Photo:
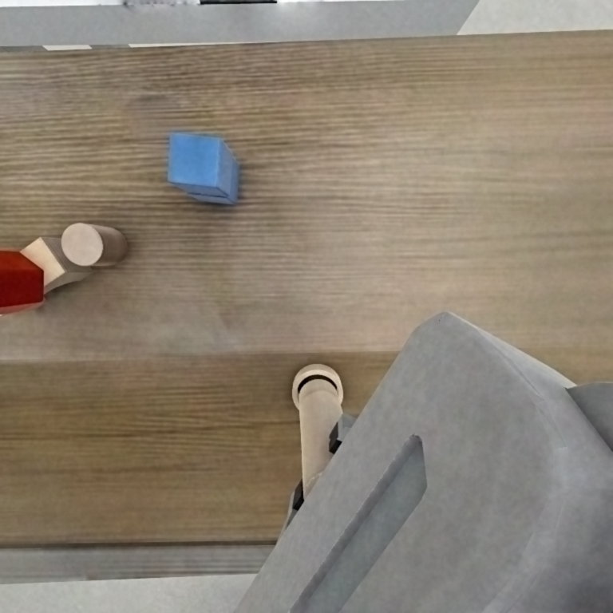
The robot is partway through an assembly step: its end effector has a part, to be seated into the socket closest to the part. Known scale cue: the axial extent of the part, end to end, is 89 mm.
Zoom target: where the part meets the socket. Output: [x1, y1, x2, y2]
[250, 350, 380, 480]
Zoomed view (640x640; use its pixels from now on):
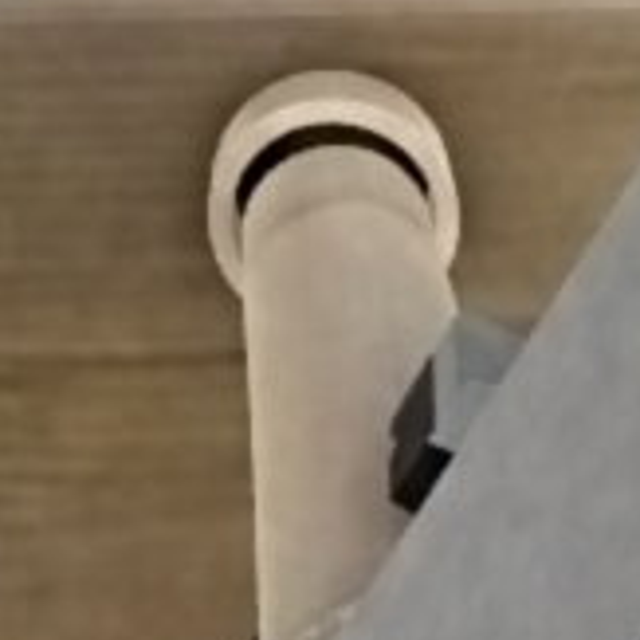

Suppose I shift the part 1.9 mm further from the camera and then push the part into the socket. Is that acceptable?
No. Swing the part's tail end 2.8 degrees to the left and 5.2 degrees nearer to the camera, pivoting on its leading end. Then make that move, and slide it straight in.

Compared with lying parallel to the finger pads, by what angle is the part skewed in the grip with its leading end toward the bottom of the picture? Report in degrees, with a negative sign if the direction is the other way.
-0.8

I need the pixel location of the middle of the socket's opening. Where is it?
(333, 220)

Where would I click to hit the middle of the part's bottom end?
(336, 230)

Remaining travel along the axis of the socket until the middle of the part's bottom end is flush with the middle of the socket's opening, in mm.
7.5 mm

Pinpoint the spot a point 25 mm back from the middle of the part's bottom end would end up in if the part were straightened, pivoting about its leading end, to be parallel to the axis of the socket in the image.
(341, 311)

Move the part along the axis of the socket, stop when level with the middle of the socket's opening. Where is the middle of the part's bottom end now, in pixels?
(334, 209)

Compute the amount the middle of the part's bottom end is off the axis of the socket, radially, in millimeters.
1.9 mm
